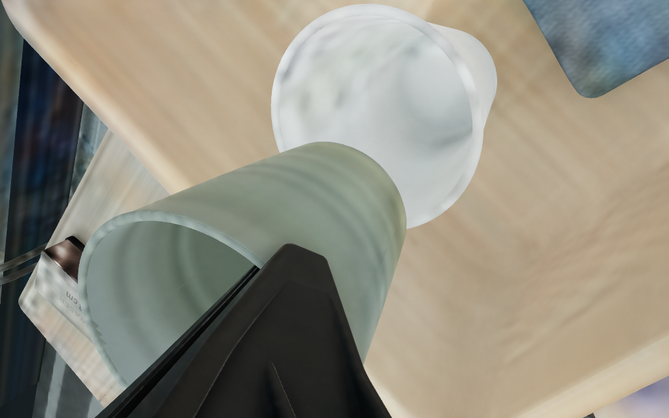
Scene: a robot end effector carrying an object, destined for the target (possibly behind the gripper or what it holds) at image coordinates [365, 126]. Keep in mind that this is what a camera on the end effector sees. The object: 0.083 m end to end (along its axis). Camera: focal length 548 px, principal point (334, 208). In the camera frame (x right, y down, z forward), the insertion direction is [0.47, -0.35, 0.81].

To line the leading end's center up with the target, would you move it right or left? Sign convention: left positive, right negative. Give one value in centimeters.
0.07
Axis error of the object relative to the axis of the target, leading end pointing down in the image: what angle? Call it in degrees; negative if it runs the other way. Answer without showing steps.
-4
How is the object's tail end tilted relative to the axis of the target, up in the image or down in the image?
down
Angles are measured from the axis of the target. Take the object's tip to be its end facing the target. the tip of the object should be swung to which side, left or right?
right
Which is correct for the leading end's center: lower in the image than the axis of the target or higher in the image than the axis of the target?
lower
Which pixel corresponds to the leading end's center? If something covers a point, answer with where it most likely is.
(338, 209)
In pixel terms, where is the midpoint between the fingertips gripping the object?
(290, 258)
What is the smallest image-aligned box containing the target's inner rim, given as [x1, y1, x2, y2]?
[276, 14, 473, 224]
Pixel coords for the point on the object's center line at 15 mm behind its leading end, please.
(320, 228)
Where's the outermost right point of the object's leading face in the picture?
(407, 221)
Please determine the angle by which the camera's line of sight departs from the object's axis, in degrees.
36
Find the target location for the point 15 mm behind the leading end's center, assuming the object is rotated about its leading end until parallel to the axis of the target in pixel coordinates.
(317, 224)
